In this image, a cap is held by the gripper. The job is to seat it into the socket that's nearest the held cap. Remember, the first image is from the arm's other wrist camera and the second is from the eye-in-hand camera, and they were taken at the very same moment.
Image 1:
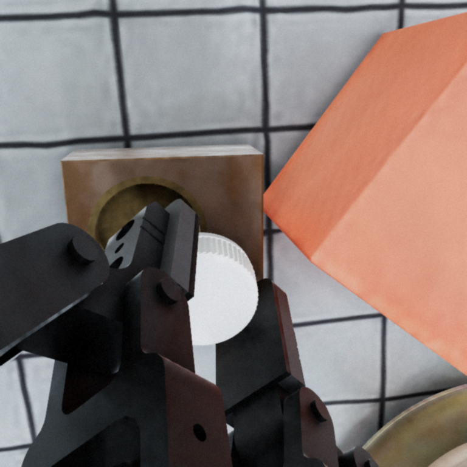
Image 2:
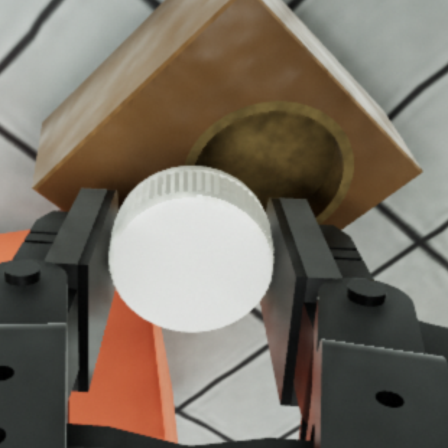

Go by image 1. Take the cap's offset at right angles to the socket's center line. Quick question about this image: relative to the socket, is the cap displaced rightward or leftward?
It's displaced rightward.

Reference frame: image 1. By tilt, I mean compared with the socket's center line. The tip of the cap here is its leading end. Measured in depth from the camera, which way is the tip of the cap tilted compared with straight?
Toward the camera

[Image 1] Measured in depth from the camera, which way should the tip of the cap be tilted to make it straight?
Away from the camera

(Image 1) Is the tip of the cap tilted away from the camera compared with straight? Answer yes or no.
no

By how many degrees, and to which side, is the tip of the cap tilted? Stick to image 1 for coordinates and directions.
3° to the right

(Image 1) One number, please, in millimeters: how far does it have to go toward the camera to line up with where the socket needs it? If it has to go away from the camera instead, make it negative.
+10.0 mm

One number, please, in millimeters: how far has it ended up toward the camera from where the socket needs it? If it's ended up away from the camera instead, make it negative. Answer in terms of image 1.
-10.0 mm
